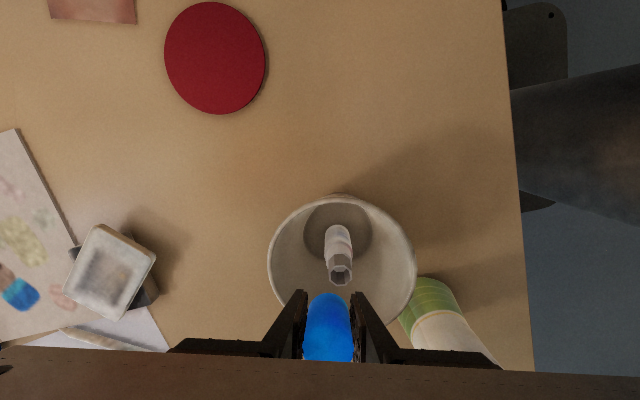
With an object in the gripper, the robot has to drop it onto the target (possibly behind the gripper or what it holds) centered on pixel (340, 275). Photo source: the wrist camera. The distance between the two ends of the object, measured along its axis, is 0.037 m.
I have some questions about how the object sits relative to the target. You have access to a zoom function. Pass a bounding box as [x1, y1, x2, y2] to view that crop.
[230, 220, 410, 400]
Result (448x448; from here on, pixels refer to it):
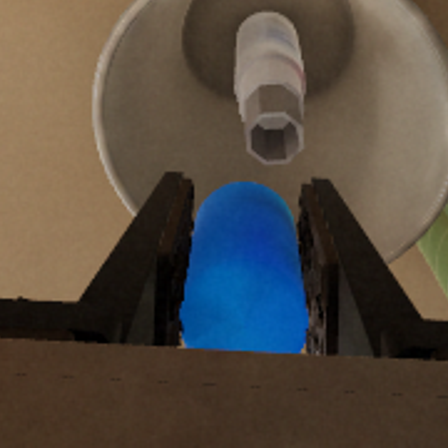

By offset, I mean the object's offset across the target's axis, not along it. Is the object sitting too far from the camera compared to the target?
No

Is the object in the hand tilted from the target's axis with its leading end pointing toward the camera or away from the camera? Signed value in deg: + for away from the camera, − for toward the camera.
11

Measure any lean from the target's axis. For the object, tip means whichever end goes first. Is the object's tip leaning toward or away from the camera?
It's leaning away from the camera.

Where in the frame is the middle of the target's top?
(274, 139)

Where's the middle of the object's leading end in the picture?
(244, 230)

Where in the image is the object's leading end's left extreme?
(194, 231)

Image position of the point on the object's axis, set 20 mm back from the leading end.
(244, 275)

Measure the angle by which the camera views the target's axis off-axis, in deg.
30

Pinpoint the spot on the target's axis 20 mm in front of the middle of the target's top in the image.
(277, 176)

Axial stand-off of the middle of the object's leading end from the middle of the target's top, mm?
47 mm

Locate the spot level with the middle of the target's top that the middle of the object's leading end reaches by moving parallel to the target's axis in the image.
(244, 128)
